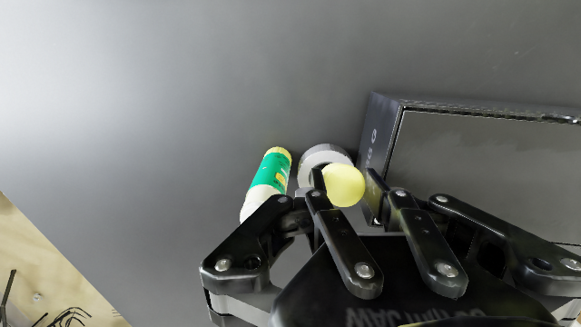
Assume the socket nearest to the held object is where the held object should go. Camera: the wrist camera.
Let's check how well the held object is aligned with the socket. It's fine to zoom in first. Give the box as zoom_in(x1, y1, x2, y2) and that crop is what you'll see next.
zoom_in(270, 110, 400, 240)
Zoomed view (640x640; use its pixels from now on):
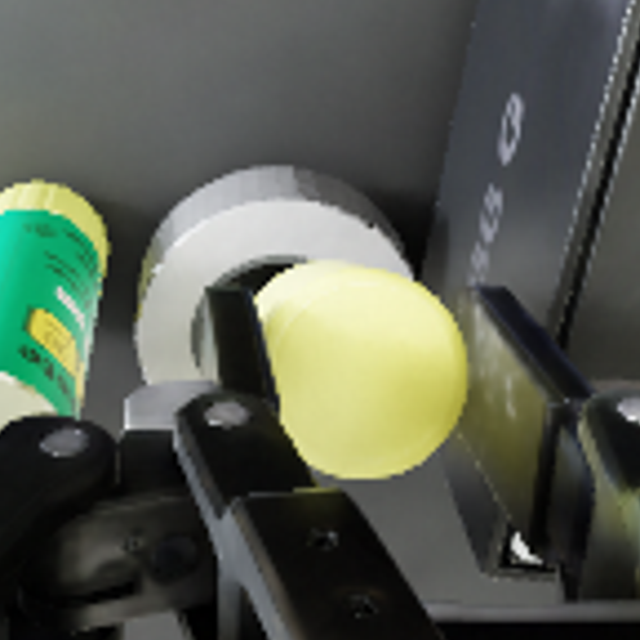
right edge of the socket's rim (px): (361, 322)
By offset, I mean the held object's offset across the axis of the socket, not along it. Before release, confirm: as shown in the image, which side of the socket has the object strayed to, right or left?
Right
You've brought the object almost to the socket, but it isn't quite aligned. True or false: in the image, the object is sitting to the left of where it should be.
False
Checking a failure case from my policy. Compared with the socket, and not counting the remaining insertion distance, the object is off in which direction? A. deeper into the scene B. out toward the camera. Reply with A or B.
B
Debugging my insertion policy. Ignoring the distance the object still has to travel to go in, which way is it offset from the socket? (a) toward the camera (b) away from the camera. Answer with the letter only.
a
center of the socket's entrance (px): (280, 337)
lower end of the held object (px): (329, 352)
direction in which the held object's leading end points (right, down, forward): [0.03, -0.04, 1.00]
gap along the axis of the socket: 39.9 mm
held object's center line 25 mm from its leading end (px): (358, 371)
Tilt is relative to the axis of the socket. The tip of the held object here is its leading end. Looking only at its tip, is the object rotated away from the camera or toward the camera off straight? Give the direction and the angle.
Away from the camera, 20°
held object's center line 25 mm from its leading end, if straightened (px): (348, 430)
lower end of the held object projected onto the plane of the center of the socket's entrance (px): (306, 259)
